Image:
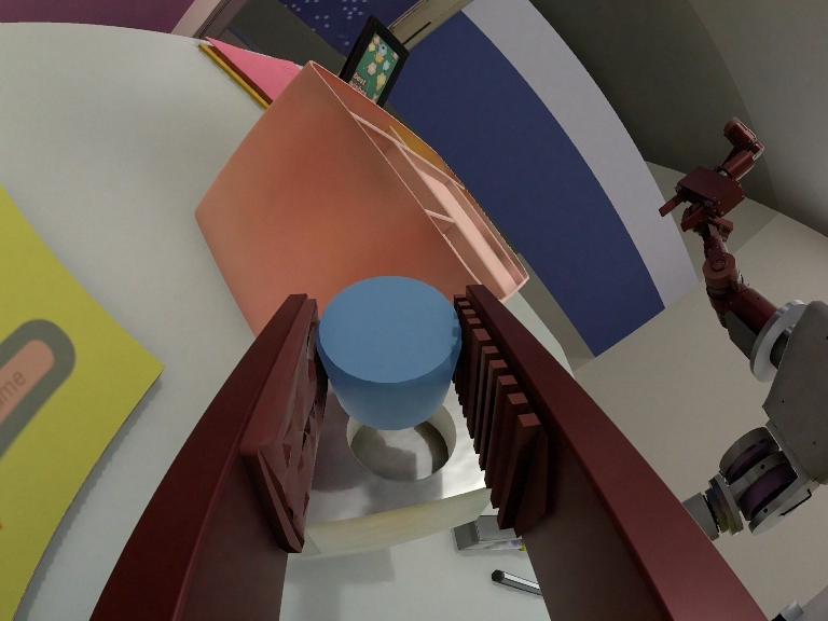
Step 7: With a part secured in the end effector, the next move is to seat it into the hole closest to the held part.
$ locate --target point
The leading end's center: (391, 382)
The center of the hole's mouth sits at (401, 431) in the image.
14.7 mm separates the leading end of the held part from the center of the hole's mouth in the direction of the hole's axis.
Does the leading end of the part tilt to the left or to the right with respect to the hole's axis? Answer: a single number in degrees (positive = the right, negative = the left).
3.4
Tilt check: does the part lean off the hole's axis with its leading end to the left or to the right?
Right
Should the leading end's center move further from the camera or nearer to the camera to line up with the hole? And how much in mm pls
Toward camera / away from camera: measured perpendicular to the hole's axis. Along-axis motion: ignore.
4.0 mm nearer
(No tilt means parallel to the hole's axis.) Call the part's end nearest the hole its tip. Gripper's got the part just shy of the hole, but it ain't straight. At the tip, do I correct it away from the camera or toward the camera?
Toward
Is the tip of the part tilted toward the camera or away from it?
away
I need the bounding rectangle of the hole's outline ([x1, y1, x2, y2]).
[346, 387, 456, 481]
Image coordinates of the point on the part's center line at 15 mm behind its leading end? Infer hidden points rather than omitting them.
(389, 342)
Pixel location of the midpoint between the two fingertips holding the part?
(389, 339)
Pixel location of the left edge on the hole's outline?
(347, 425)
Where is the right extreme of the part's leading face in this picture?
(447, 385)
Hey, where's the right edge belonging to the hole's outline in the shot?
(456, 435)
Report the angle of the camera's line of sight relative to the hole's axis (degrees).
30.6
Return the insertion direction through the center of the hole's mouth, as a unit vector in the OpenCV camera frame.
[-0.09, 0.76, 0.65]
